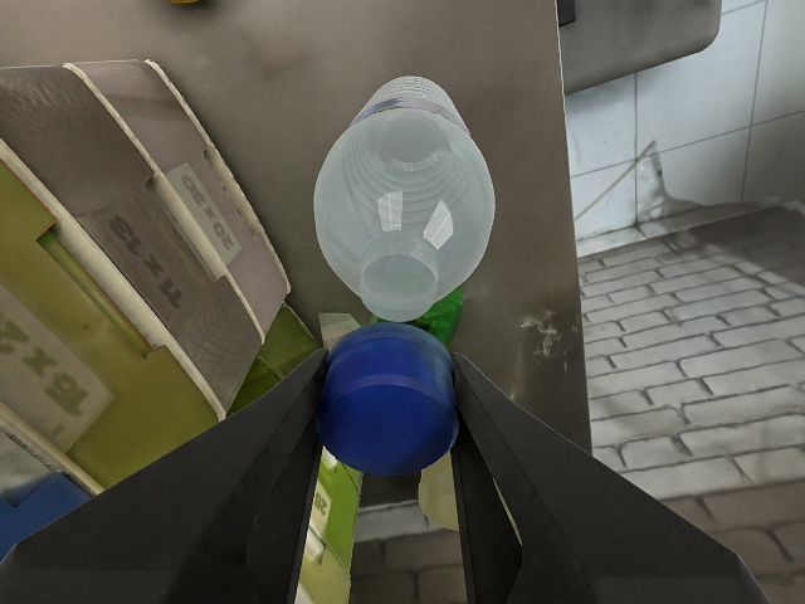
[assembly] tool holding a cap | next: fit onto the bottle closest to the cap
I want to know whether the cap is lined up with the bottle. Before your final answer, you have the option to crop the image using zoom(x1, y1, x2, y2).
zoom(240, 180, 540, 480)
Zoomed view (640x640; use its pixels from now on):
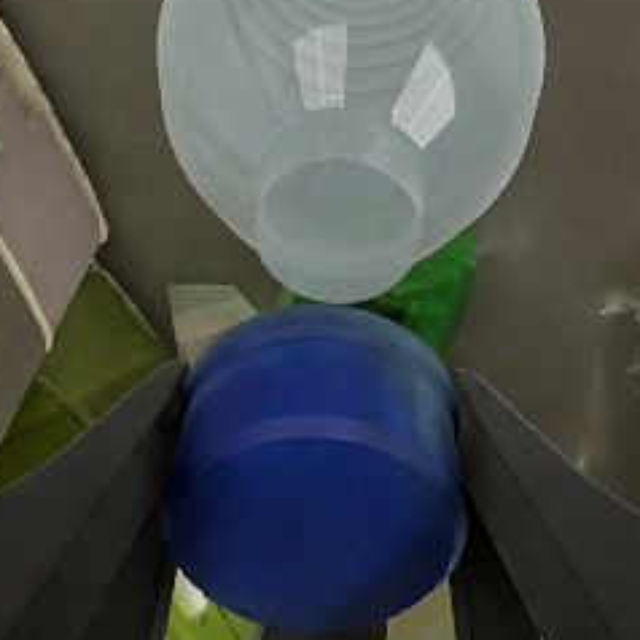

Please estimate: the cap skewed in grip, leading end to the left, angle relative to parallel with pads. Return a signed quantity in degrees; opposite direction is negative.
-1

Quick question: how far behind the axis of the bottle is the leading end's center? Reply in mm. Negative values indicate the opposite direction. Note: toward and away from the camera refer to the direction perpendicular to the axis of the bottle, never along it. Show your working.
Leading end at (320, 419), bottle at (337, 235)
Gap along the axis ≈ 33.2 mm
Pushed straight on, it lands at (331, 275)
Its miss has a component of 40.6 px away from the viewer
Scale that way ≈ 5.34 px/mm
Offset = 40.6 / 5.34 = 7.6 mm
Final answer: 7.6

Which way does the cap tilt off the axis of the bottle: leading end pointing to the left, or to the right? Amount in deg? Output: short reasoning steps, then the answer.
Leading end at (320, 419)
20 mm back along its center line: (313, 542)
If it were straight, that would be at (309, 546)
The difference has a component of 3.6 px to the right
At about 9.21 px/mm, that's 3.6 / 9.21 = 0.4 mm
Its rear end leans asin(0.4 / 20) = 1° that way, so its leading end points to the left
Final answer: 1° left

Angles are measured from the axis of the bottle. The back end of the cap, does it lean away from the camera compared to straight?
No

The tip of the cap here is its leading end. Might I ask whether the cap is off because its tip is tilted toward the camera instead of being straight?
No
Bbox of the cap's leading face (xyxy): [182, 304, 458, 516]
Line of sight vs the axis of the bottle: 31°
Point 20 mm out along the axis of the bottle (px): (331, 311)
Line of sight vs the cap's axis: 41°
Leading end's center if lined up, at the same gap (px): (327, 374)
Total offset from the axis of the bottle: 7.6 mm
